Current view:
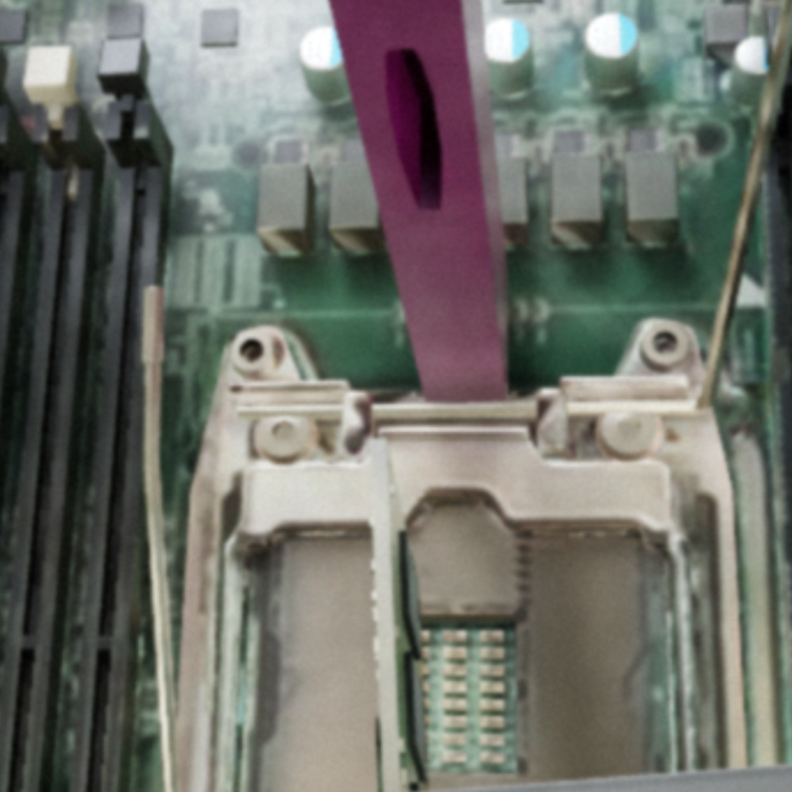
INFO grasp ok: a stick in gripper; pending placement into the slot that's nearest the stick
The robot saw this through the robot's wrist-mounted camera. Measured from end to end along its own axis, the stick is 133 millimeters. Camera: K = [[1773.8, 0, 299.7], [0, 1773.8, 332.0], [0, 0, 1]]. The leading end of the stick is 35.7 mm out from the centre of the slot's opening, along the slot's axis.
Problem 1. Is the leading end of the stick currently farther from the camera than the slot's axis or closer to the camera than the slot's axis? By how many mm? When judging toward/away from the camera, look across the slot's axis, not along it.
Farther, 5.9 mm

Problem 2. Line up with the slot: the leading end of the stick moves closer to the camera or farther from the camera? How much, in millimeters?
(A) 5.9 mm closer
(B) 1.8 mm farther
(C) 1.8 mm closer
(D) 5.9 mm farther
A

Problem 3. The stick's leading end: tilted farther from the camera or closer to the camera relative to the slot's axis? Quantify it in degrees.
Farther, 9°

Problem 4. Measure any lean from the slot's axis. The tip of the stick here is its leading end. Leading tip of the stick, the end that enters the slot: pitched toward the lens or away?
Away

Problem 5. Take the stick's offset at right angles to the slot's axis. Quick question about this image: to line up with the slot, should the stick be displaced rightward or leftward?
It should be displaced rightward.

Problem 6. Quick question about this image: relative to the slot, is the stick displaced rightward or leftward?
It's displaced leftward.

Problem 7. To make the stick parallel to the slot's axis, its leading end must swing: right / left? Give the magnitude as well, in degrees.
Right, 3°

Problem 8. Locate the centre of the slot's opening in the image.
[417, 136]

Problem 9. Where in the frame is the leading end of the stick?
[395, 515]

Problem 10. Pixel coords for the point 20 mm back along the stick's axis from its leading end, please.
[405, 729]

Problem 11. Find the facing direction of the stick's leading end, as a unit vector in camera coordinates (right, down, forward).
[-0.01, -0.86, 0.51]

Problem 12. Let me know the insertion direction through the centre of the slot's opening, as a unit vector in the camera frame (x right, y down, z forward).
[0.04, -0.93, 0.36]

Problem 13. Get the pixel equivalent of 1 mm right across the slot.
10.5

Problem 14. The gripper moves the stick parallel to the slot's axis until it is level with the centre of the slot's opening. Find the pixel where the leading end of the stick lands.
[401, 164]
